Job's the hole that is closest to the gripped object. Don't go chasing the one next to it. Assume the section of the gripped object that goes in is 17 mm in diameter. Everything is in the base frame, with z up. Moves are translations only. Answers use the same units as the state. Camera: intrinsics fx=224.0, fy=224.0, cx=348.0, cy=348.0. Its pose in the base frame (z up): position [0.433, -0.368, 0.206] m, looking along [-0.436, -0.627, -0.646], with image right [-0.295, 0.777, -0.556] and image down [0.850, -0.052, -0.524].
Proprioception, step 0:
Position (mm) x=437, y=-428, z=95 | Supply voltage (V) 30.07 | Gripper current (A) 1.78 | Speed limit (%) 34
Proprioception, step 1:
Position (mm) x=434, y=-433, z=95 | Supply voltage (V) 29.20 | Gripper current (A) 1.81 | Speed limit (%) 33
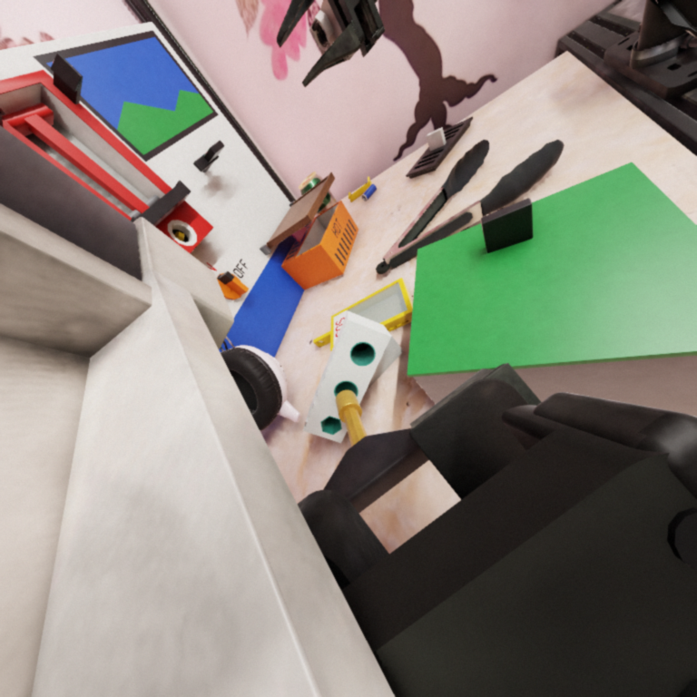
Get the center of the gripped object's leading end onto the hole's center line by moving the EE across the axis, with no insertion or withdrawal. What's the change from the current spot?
x=1, y=0, z=-1

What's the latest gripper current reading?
1.81 A

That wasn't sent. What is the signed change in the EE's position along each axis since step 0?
x=-3, y=-5, z=0

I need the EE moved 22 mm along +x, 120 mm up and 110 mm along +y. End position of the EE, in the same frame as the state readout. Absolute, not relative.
x=456, y=-323, z=215
